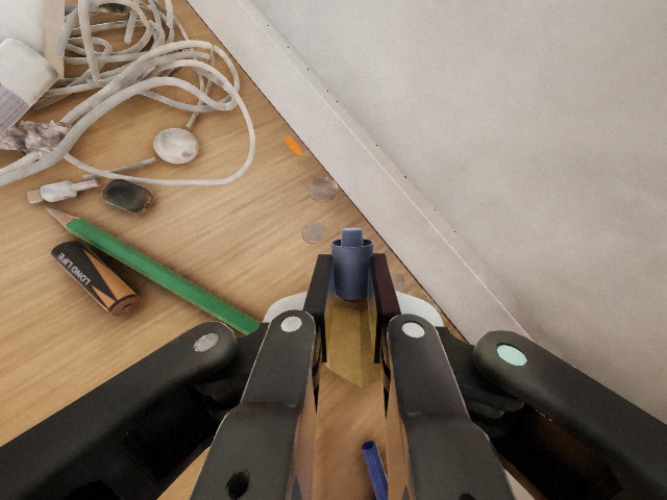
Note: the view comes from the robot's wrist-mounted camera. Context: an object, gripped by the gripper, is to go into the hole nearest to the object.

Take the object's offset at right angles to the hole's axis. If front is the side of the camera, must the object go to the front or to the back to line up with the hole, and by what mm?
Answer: To the back, 15.3 mm.
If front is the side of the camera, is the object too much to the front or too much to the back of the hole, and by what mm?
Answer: Too much to the front, 15.3 mm.
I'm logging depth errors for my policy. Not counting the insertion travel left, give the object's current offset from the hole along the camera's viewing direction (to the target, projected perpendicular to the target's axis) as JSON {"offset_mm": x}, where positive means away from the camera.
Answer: {"offset_mm": -15.3}
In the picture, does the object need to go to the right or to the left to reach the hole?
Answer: It needs to go to the right.
